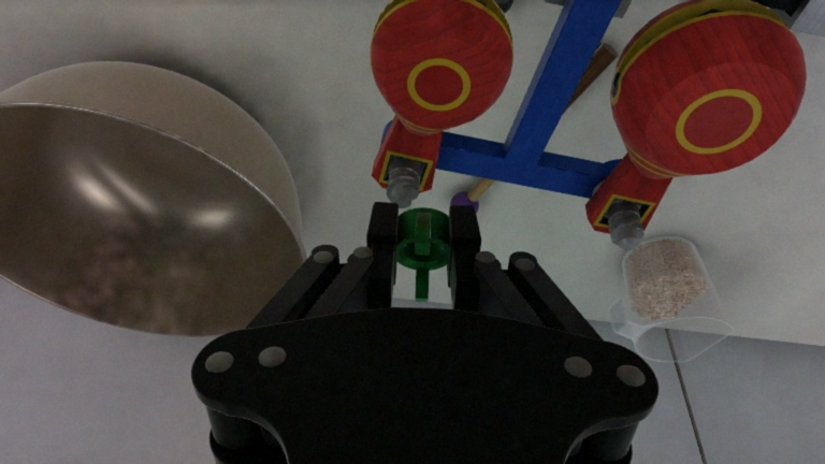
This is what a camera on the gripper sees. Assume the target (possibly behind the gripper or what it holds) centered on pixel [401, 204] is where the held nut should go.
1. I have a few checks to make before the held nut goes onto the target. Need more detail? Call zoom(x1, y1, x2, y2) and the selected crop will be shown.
zoom(320, 140, 490, 310)
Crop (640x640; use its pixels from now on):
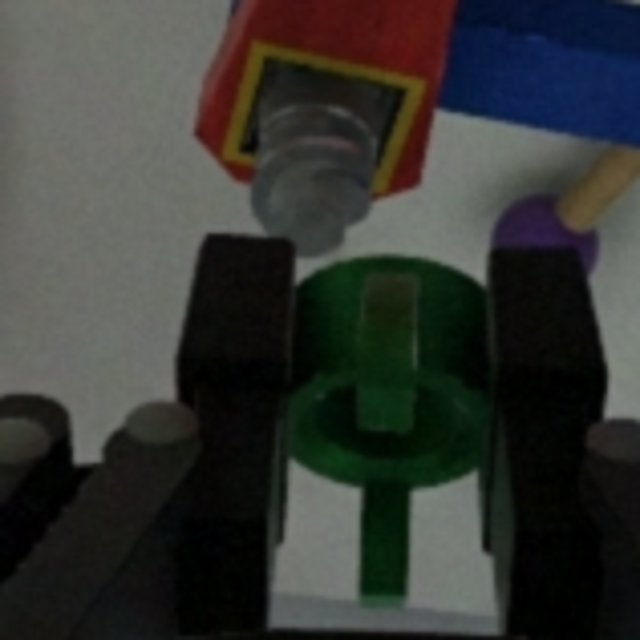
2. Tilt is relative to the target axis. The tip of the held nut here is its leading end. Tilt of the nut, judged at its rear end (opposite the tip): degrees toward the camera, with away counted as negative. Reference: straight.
-4°
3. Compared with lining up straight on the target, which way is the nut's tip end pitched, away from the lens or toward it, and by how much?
Toward the lens, 4°
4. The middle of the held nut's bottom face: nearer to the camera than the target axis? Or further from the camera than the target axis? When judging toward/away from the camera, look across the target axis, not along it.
Nearer
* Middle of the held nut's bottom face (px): (392, 319)
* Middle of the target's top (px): (306, 242)
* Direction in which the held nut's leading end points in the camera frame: [0.05, -0.81, 0.59]
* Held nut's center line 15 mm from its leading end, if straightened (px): (385, 467)
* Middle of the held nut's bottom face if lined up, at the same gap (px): (296, 362)
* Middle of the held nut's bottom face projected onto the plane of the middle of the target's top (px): (398, 197)
